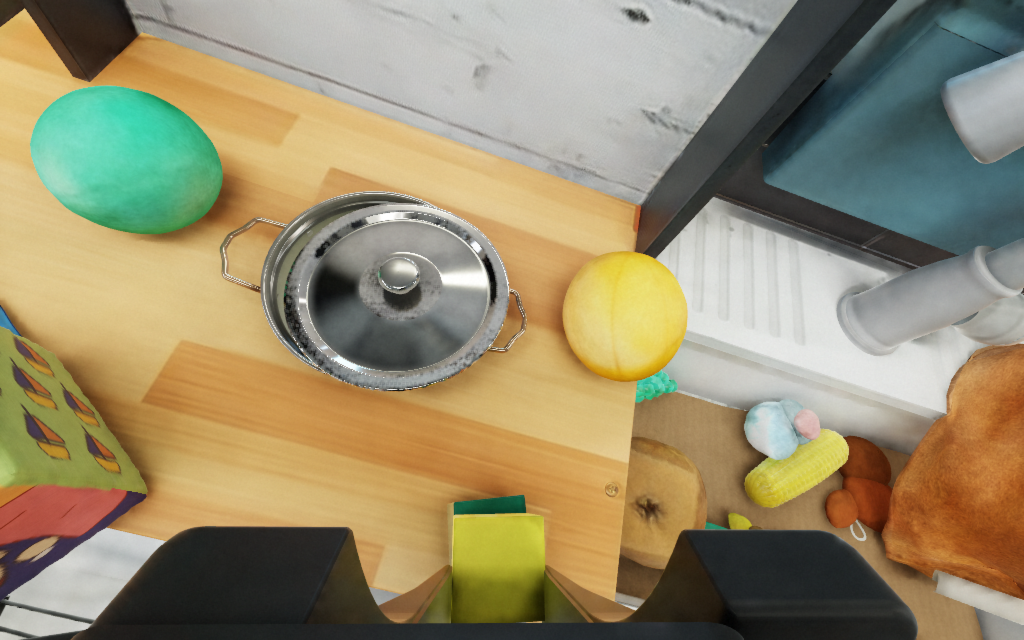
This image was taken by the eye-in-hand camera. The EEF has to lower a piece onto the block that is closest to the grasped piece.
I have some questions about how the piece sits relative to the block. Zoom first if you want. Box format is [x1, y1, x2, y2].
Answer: [390, 390, 640, 640]
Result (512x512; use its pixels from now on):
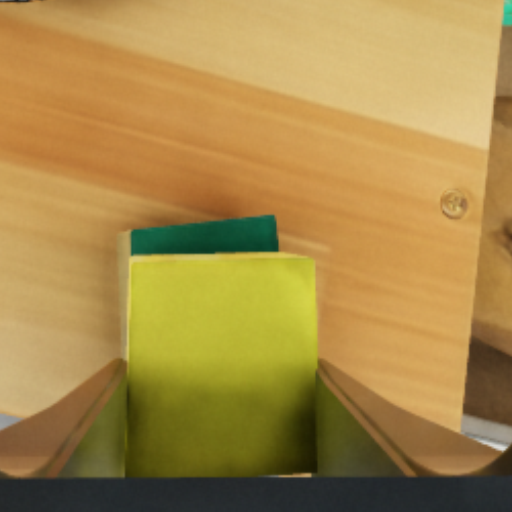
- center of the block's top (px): (211, 304)
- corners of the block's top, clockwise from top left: (130, 227), (278, 213), (294, 382), (136, 405)
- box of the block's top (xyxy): [130, 213, 294, 405]
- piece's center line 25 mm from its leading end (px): (222, 362)
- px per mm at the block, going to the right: 5.2
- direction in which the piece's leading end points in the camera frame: [-0.14, 0.38, 0.92]

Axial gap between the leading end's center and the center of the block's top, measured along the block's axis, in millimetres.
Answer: Hard to tell when looking along the axis: roughly 0 to 9 mm. A look from the side would settle it.
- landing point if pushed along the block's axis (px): (205, 340)
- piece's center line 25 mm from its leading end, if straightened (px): (235, 356)

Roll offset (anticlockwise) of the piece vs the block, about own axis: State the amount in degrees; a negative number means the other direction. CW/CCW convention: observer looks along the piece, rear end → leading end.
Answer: -4

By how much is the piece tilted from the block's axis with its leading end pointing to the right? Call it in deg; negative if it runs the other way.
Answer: 5

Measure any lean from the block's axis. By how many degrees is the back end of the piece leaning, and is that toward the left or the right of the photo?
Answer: 5°, toward the left.

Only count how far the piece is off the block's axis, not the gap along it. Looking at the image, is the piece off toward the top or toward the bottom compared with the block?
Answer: It's off toward the bottom of the image.

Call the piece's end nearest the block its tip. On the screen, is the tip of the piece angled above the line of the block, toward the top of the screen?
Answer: Yes

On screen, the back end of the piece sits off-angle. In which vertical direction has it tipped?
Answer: Down

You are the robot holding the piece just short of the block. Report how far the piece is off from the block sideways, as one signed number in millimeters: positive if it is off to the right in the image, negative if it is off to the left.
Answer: -1 mm

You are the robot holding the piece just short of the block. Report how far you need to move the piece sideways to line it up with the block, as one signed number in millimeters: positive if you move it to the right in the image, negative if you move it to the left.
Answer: +1 mm
